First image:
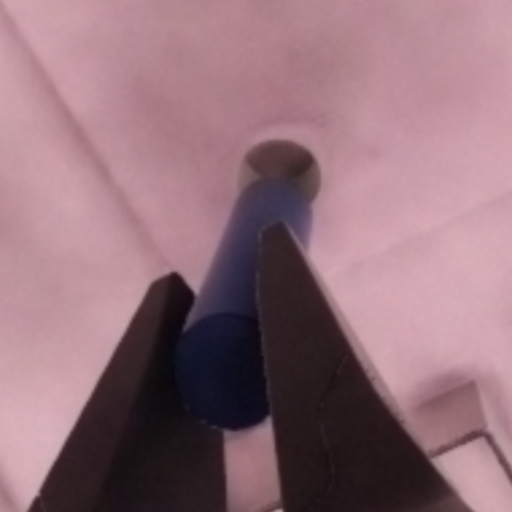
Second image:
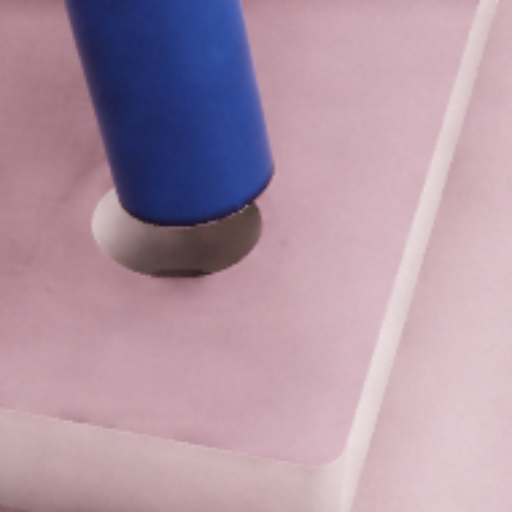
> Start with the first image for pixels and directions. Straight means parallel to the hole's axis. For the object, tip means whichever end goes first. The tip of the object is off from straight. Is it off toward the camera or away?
away

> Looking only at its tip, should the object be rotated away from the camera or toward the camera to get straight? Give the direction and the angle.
Toward the camera, 10°

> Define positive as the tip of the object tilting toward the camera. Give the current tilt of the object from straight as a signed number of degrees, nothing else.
-10

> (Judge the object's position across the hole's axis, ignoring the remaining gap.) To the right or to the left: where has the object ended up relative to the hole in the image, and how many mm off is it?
To the left, 1 mm

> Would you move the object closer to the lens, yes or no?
Yes

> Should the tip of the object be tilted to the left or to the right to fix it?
The tip should be tilted to the left.

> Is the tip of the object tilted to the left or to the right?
The tip is tilted to the right.

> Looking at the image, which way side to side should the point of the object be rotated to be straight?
Left
